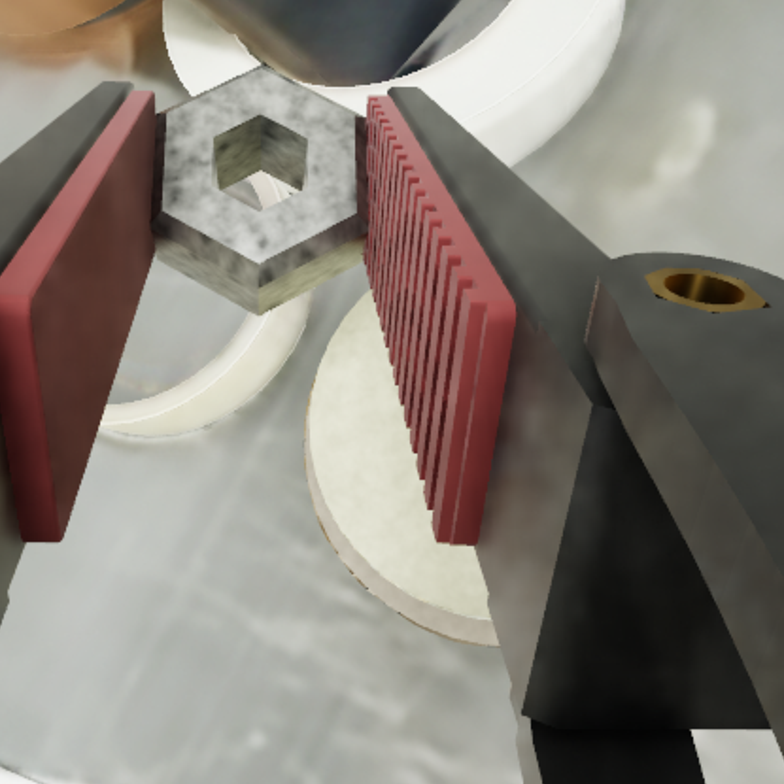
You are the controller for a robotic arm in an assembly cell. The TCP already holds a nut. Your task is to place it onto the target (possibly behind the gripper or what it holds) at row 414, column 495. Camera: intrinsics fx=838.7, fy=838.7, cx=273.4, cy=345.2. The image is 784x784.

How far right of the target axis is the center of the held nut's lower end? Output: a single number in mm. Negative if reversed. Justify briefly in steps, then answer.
Lower end at (260, 213), target at (495, 414)
Gap along the axis ≈ 36.3 mm
Pushed straight on, it lands at (324, 295)
Its miss has a component of 164.6 px left
Scale that way ≈ 5.48 px/mm
Offset = 164.6 / 5.48 = 30.0 mm
Answer: -30.0
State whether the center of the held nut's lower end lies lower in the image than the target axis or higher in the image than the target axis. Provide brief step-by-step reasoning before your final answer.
Lower end at (260, 213), target at (495, 414)
Gap along the axis ≈ 36.3 mm
Pushed straight on, it lands at (324, 295)
Its miss has a component of 134.9 px up in the image
Scale that way ≈ 5.24 px/mm
Offset = 134.9 / 5.24 = 25.7 mm
Answer: higher
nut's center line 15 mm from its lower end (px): (260, 163)
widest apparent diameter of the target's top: 406 px
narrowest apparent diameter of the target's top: 384 px
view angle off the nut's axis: 27°
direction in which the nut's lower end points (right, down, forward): [-0.01, 0.31, 0.95]
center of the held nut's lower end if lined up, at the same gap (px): (471, 355)
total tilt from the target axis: 20°
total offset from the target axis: 39.6 mm
